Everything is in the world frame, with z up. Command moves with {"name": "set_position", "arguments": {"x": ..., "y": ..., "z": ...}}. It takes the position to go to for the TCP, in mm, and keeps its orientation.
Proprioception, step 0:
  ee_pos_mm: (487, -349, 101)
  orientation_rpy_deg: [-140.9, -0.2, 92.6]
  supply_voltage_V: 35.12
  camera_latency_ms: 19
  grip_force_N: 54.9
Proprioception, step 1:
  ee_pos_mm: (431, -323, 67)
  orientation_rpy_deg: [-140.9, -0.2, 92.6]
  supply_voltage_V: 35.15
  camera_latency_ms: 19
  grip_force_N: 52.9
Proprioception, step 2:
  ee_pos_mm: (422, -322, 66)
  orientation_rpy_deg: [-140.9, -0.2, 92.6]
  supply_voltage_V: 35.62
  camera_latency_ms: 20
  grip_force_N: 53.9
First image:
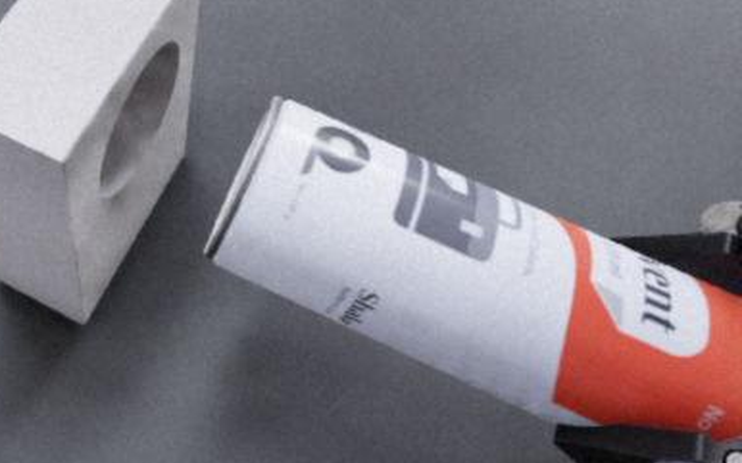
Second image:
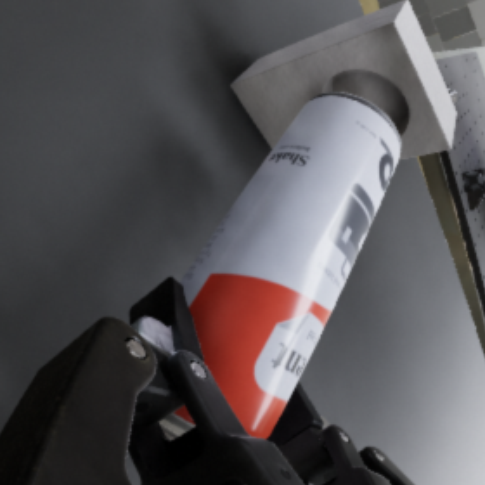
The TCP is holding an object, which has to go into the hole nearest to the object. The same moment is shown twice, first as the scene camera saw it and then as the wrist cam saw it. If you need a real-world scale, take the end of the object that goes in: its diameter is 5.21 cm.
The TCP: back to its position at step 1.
{"name": "set_position", "arguments": {"x": 431, "y": -323, "z": 67}}
